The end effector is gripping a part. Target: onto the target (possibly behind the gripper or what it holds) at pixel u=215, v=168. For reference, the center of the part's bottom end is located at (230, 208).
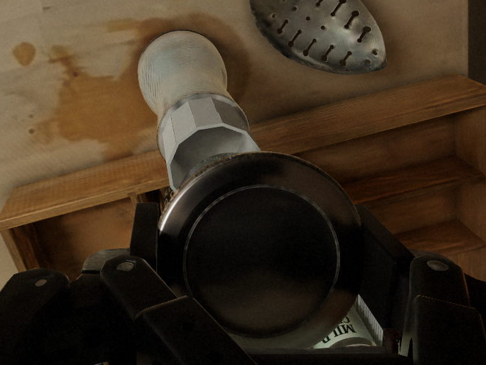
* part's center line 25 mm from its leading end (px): (240, 225)
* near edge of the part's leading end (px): (211, 155)
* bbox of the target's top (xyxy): [167, 123, 262, 210]
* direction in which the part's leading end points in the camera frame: [-0.04, -0.10, 0.99]
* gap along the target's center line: 10.6 mm
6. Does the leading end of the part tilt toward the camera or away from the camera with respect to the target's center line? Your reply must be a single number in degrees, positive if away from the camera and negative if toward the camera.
16
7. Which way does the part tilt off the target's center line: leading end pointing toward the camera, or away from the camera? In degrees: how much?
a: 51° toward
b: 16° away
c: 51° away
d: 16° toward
b
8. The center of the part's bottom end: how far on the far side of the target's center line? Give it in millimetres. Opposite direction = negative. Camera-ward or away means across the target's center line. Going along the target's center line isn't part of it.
14.6
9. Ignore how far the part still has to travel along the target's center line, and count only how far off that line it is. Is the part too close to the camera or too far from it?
Too far
